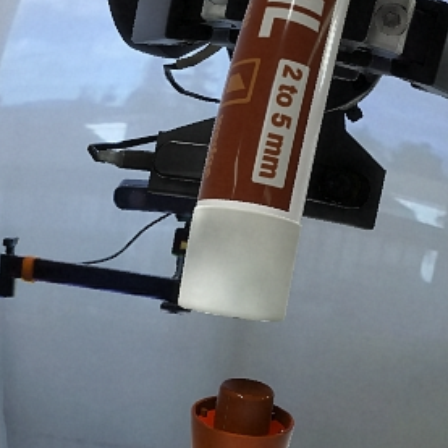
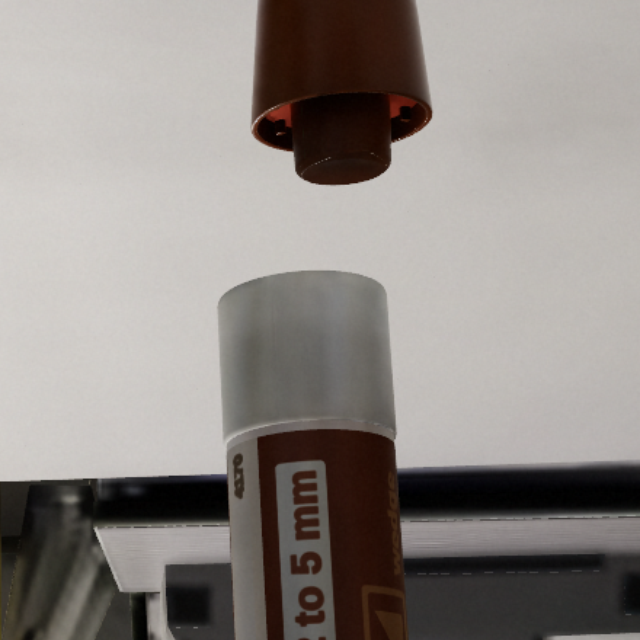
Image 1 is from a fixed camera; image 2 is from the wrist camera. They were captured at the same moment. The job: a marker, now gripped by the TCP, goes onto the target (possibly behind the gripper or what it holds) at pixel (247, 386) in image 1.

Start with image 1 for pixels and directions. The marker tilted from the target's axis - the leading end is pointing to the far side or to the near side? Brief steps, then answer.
Leading end at (231, 312)
50 mm back along its center line: (289, 37)
If it were straight, that would be at (291, 26)
The difference has a component of 10.6 px to the far side
At about 2.33 px/mm, that's 10.6 / 2.33 = 4.5 mm
Its rear end leans asin(4.5 / 50) = 5° that way, so its leading end points to the near side
Answer: Near side
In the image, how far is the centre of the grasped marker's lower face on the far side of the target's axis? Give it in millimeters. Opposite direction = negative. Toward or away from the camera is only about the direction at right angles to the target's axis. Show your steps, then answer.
Image 1: leading end at (231, 312), target at (247, 386)
Image 2: leading end at (301, 298), target at (343, 172)
Let g be the gap along the axis, d the offset away from image 1's camera, and s the offset to the right in image 1
s ≈ -4.7 mm
In image 1 it looks 11.5 mm out along the axis: 0.95 g + 0.32 d + 0.01 s = 11.5
In image 2 it looks 12.9 mm out along the axis: 0.95 g - 0.31 d + 0.05 s = 12.9
Solving: g = 13.0 mm, d = -2.5 mm
Answer: -2.5
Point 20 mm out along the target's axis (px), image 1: (266, 274)
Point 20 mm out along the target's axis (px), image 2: (351, 356)
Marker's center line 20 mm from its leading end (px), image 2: (311, 480)
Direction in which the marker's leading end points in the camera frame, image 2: [-0.01, -0.97, 0.24]
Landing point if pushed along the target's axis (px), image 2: (296, 181)
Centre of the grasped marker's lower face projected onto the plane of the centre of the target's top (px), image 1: (220, 387)
